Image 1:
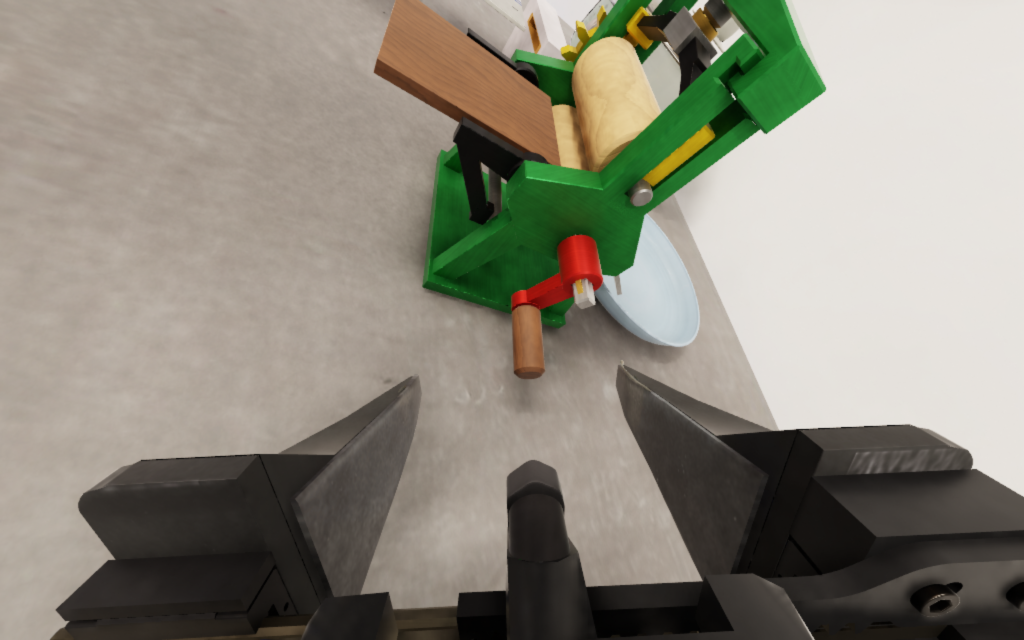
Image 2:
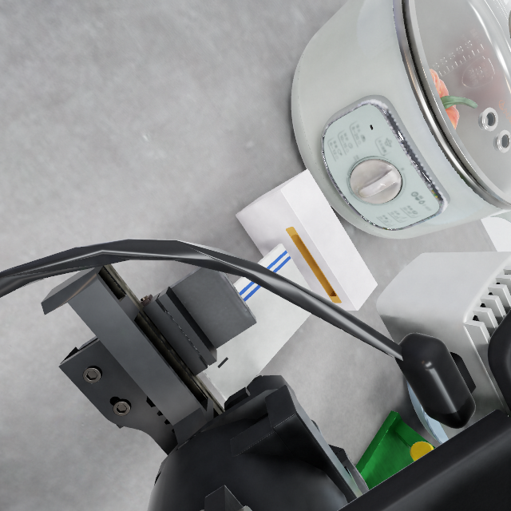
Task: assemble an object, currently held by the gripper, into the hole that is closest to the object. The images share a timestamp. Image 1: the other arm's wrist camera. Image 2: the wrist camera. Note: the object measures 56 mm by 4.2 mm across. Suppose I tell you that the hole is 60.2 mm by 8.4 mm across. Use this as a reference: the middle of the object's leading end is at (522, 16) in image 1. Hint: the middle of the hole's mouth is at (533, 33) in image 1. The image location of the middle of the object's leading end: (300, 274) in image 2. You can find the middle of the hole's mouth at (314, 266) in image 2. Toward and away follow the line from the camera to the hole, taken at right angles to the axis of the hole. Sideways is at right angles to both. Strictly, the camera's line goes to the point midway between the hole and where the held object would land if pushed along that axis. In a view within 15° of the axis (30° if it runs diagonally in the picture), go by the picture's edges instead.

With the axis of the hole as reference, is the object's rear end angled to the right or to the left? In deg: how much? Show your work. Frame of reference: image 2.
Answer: Leading end at (300, 274)
50 mm back along its center line: (255, 319)
If it were straight, that would be at (255, 319)
The difference has a component of 0.4 px to the left
At about 1.52 px/mm, that's 0.4 / 1.52 = 0.3 mm
Its rear end leans asin(0.3 / 50) = 0° that way
Answer: 0°
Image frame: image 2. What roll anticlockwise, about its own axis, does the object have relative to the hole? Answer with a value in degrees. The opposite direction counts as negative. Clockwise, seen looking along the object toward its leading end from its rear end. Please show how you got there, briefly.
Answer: Across its leading end, its midline runs from (281, 244) to (318, 302)
Matched to the hole, that would run from (280, 244) to (319, 302)
So it's rolled about 2° clockwise
Answer: -2
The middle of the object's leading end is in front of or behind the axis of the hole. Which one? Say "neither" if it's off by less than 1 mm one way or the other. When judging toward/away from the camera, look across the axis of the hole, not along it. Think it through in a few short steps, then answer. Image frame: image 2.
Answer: Image 2: leading end at (300, 274), hole at (314, 266)
Image 1: leading end at (522, 16), hole at (533, 33)
Let g be the gap along the axis, d the offset away from image 2's camera, and s the offset to the right in image 2
s ≈ -3.4 mm
In image 2 it looks 11.1 mm out along the axis: 0.82 g + 0.58 d = 11.1
In image 1 it looks -5.5 mm across the axis (down is positive): 0.99 d - 0.13 s = -5.5
Solving: g = 17.8 mm, d = -6.0 mm
Answer: in front
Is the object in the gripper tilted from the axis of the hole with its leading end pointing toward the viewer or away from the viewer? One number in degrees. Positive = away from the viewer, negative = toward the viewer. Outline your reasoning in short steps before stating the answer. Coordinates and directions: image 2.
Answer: If it were straight, the object would be seen about 57° from end-on
It's seen about 58° from end-on
Its rear end leans 58 - 57 = 1° away from the viewer, so its leading end points toward the viewer
Answer: -1
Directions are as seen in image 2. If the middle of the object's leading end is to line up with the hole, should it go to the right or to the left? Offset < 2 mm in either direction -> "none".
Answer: right
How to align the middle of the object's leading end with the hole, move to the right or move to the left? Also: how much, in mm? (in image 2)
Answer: right, 3.4 mm
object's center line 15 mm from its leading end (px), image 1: (511, 6)
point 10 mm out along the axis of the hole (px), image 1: (526, 27)
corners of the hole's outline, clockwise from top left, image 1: (532, 15), (539, 44), (535, 51), (528, 23)
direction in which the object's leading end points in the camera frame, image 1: [0.83, 0.16, 0.54]
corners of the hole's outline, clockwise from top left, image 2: (290, 236), (297, 233), (337, 296), (329, 296)
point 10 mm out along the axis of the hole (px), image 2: (306, 274)
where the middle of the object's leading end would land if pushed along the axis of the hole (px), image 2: (314, 260)
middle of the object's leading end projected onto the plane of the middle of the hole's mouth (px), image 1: (535, 26)
